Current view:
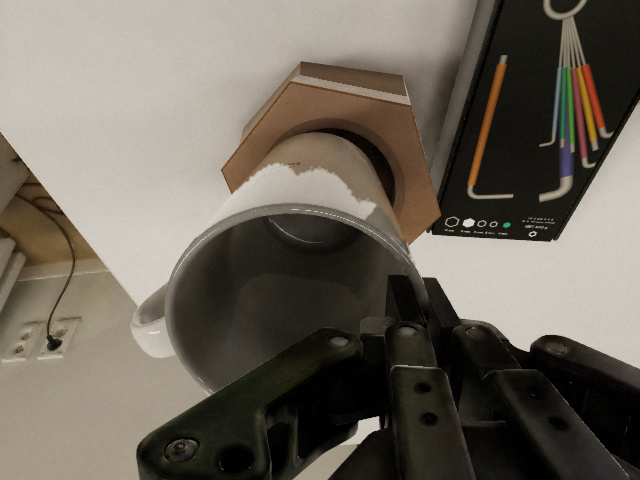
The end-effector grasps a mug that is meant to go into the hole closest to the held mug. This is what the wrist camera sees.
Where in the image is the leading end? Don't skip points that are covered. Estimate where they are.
(317, 194)

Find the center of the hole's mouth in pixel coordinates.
(330, 192)

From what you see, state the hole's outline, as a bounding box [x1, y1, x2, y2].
[267, 128, 395, 251]

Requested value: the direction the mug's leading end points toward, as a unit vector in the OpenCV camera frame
[0.05, -0.42, 0.91]

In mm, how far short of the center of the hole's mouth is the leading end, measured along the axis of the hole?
4.9 mm

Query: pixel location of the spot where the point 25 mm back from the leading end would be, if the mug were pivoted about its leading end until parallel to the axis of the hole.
(311, 210)

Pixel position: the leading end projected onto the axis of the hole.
(329, 195)

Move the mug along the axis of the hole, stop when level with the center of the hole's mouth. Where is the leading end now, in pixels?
(318, 191)

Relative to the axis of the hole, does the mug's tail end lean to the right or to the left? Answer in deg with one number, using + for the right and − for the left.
4

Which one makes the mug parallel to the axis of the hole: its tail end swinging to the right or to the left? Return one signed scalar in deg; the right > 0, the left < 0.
-4

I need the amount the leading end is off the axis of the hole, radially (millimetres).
7.0
